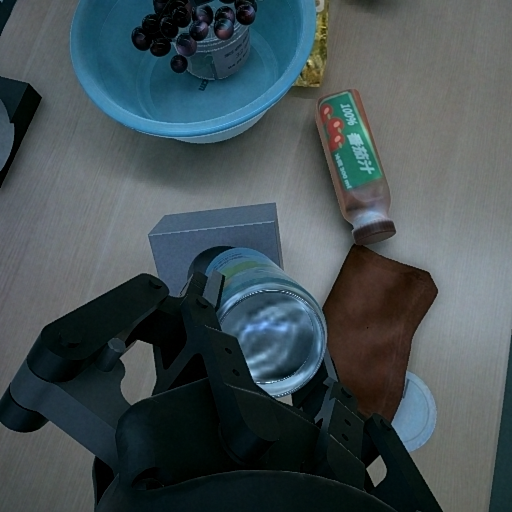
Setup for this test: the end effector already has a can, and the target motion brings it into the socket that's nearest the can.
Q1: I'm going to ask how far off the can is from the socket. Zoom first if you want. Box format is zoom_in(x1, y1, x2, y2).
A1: zoom_in(80, 202, 390, 512)
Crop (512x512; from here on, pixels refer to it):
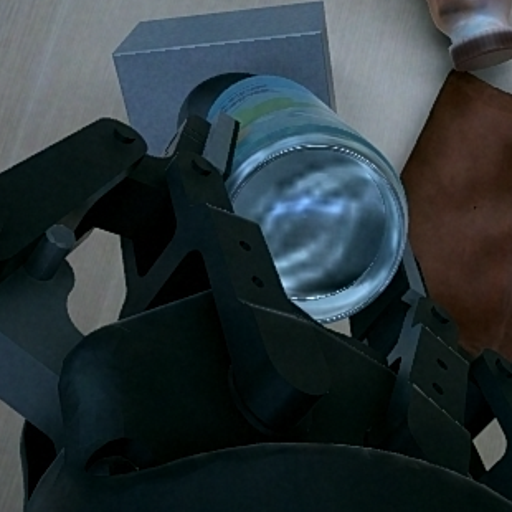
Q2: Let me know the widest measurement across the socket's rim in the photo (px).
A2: 128 px
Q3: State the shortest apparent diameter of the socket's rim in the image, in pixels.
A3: 113 px
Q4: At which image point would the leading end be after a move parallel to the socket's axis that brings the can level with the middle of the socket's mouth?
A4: (268,120)
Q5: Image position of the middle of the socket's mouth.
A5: (240,131)
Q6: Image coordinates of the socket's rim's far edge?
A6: (228,184)
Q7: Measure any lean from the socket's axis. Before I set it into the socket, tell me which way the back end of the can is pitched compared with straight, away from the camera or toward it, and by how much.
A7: Toward the camera by 18°
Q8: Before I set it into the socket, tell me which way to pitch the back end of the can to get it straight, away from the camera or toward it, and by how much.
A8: Away from the camera by 18°
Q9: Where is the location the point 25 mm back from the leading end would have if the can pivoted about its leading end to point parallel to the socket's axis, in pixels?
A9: (259,166)
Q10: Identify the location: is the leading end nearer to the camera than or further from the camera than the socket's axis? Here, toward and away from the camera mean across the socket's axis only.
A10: Nearer
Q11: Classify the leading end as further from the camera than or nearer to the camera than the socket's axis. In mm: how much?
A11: Nearer, 8.6 mm
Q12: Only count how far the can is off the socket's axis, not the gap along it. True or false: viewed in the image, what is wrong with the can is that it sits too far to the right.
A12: True
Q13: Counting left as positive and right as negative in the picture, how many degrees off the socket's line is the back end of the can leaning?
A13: -7°
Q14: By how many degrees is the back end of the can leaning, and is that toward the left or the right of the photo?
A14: 7°, toward the right.
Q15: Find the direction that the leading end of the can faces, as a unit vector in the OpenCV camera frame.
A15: [-0.13, -0.13, 0.98]
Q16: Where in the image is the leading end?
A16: (265,136)
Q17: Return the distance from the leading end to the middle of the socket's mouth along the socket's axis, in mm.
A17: 14.8 mm
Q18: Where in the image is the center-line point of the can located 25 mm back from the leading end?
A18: (272,149)
